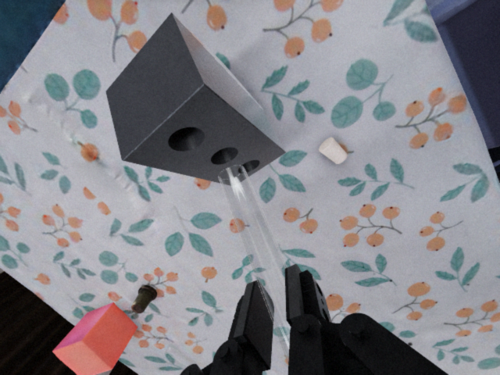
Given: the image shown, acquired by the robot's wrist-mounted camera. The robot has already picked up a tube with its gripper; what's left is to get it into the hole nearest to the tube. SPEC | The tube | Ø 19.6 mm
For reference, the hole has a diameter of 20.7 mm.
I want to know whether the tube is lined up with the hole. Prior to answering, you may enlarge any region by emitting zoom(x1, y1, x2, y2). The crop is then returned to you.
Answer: zoom(150, 100, 310, 260)
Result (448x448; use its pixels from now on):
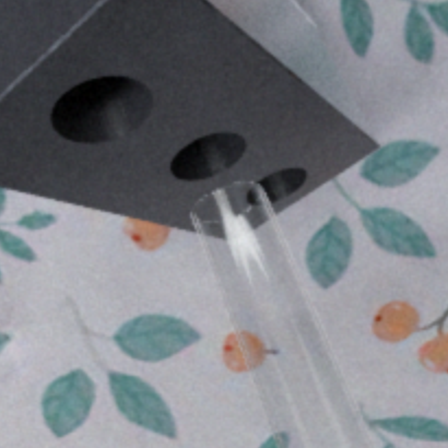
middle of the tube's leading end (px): (227, 202)
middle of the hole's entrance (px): (208, 157)
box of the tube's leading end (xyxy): [190, 181, 263, 222]
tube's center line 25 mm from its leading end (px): (263, 291)
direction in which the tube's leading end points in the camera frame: [-0.37, -0.87, 0.33]
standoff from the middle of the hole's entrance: 1.32 cm
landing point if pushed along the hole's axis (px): (209, 160)
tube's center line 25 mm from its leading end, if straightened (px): (265, 290)

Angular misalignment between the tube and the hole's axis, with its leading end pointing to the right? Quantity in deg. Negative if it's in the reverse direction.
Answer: +1

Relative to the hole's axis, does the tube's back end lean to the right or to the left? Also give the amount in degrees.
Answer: 1° left

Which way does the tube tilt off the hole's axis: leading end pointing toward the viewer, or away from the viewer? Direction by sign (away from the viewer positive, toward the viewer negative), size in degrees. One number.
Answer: 0

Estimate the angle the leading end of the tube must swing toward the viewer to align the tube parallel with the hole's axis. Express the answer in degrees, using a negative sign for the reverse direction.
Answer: 0
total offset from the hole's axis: 0.15 cm
